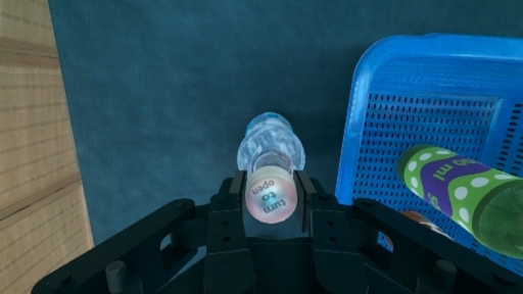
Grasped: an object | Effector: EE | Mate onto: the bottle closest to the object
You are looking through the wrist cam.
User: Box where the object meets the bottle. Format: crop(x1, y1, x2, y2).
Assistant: crop(220, 140, 330, 250)
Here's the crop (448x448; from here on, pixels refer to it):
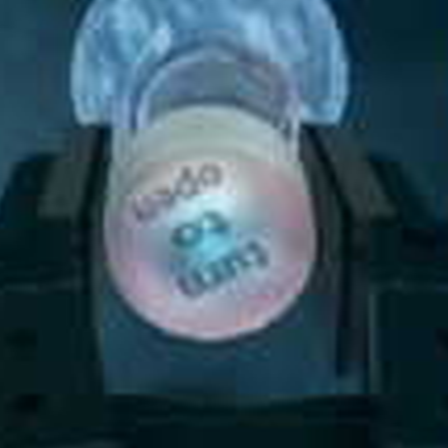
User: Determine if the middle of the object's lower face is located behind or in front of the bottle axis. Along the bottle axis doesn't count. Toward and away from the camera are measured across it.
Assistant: in front
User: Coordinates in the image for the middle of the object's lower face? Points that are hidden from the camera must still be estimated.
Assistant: [206, 199]
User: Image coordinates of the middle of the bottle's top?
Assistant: [214, 151]
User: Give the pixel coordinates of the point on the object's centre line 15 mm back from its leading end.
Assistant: [210, 242]
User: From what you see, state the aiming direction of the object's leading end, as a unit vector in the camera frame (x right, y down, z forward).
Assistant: [0.00, -0.23, 0.97]
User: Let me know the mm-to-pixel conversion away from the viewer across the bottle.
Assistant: 5.3
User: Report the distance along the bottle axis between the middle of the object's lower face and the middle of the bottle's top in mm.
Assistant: 25.2 mm
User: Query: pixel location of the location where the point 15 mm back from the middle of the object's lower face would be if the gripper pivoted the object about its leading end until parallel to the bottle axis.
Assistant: [208, 243]
